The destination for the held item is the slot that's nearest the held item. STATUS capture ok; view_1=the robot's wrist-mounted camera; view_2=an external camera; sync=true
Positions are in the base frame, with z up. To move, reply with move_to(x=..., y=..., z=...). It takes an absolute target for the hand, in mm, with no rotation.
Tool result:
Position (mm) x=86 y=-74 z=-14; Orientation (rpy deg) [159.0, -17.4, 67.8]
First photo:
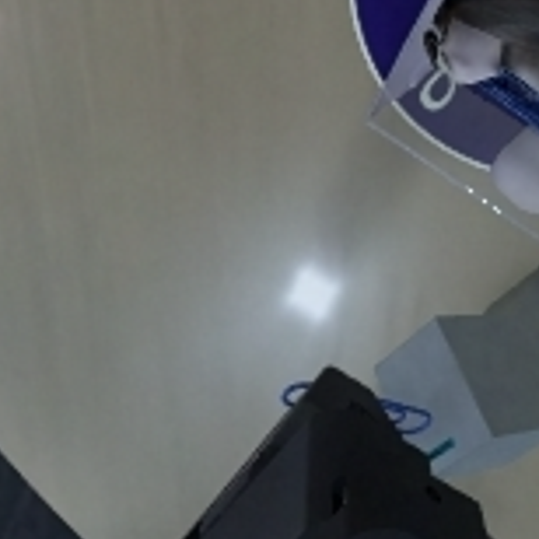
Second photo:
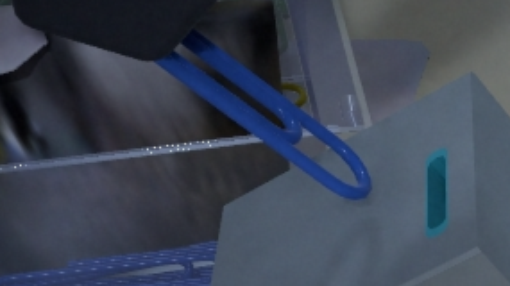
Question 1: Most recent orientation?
[159.0, -17.4, 67.8]

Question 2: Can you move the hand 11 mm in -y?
move_to(x=86, y=-85, z=-14)
